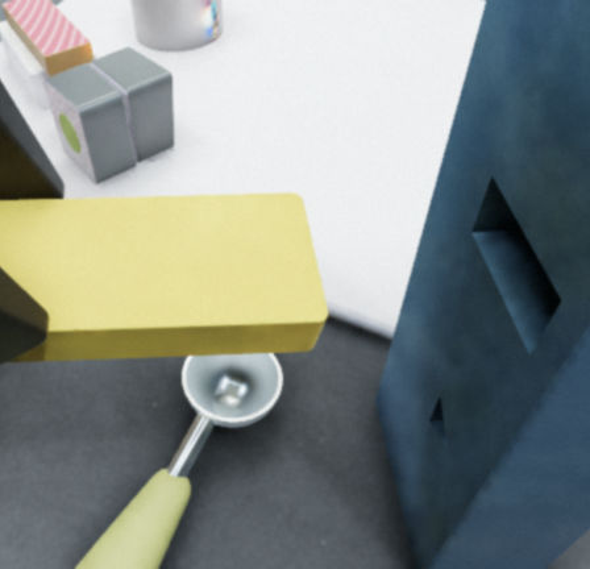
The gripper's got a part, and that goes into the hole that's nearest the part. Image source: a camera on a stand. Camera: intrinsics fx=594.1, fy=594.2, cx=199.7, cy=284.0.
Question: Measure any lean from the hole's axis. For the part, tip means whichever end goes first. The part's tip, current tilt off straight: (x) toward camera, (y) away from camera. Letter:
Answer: y
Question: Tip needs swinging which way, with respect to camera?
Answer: Toward the camera.
